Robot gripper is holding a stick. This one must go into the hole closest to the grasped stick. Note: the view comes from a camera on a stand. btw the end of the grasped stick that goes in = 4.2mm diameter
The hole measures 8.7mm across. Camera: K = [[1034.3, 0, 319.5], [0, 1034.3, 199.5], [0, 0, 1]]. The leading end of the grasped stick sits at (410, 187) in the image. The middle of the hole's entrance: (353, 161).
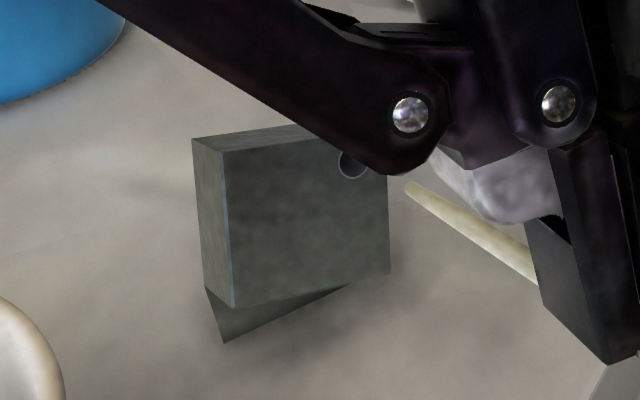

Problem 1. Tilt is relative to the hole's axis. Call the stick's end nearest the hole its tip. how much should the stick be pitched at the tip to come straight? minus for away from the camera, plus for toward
+12.0°

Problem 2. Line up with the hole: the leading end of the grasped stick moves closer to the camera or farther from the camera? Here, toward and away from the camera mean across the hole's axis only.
closer

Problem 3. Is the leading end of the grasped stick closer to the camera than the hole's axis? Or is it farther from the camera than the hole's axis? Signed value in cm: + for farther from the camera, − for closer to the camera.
0.12
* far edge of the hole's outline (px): (366, 166)
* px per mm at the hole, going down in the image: 3.7
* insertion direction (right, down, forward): [-0.43, -0.21, 0.88]

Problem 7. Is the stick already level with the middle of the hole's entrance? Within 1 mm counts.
no
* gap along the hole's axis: 2.92 cm
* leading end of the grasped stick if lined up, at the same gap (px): (408, 182)
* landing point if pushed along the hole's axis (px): (355, 166)
